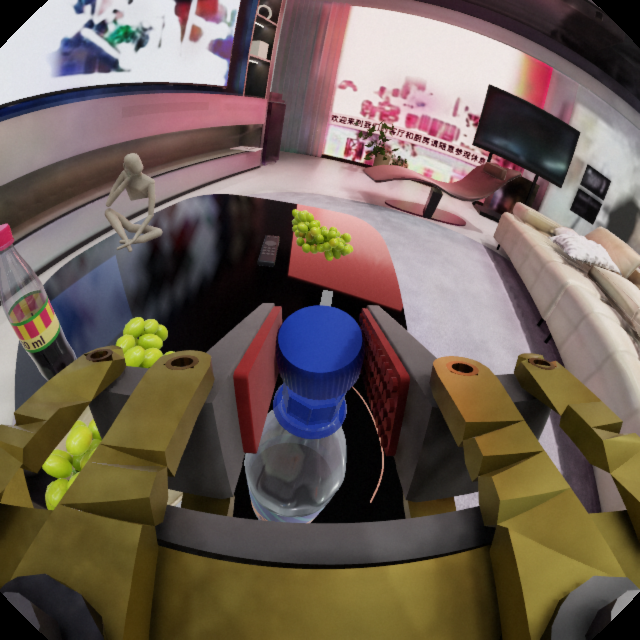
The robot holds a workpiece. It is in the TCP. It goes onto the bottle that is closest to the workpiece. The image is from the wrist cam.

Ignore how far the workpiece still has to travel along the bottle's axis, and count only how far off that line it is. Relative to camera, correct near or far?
Near

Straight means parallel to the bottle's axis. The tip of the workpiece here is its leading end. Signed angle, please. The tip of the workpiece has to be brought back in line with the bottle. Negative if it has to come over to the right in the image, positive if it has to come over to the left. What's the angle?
7°

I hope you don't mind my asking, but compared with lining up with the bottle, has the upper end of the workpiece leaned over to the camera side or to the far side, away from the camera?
Camera side
